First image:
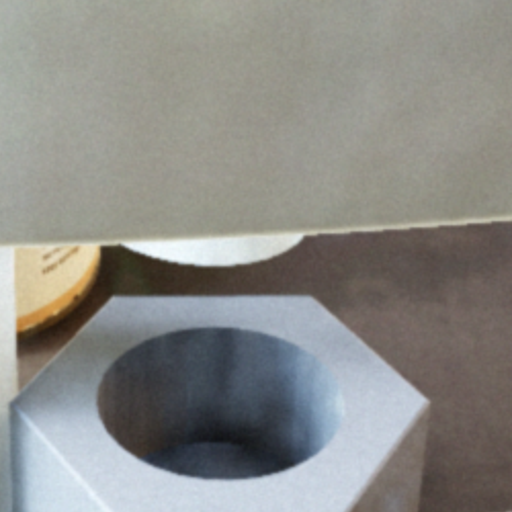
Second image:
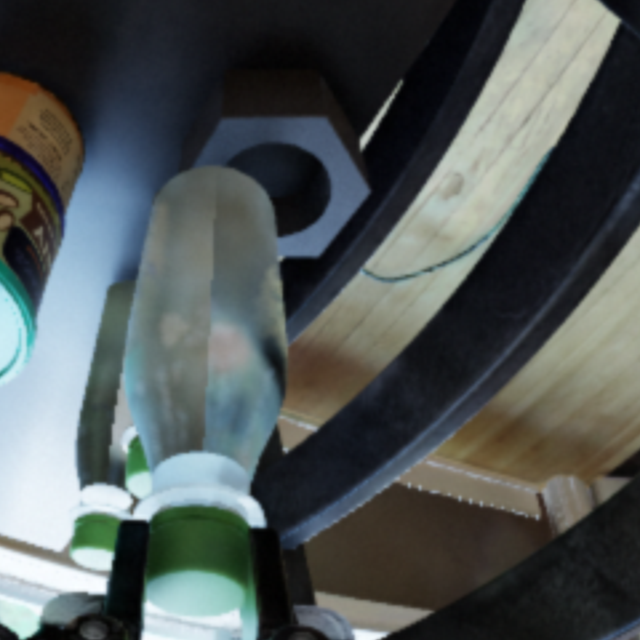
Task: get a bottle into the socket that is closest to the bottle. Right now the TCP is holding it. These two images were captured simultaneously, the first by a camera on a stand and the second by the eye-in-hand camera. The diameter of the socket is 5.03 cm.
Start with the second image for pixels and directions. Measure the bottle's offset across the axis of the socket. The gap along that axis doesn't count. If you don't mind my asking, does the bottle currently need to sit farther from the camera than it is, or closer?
farther
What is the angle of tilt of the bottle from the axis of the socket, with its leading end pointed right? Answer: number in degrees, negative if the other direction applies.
-0.9
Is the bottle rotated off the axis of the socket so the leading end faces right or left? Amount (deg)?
Left, 0.9 degrees
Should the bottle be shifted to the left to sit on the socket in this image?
No
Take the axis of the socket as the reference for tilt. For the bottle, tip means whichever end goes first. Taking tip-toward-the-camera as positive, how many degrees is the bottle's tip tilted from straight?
-6.2 degrees
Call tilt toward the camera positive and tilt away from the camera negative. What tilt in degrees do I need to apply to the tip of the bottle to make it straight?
+6.2°
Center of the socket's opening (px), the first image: [220, 400]
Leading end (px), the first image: [192, 200]
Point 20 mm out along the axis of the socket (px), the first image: [223, 321]
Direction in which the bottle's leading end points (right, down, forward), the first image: [-0.12, 0.81, 0.57]
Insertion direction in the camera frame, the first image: [-0.02, 0.79, 0.61]
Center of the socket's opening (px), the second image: [274, 192]
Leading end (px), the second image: [212, 221]
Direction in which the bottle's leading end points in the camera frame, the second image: [0.02, -0.53, 0.85]
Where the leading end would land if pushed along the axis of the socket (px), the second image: [215, 177]
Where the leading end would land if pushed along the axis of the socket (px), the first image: [189, 325]
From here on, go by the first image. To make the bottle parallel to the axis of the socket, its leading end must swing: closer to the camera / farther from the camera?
Farther
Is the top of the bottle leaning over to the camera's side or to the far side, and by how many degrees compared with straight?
To the far side, 2.5 degrees.
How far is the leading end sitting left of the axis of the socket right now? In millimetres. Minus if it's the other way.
7
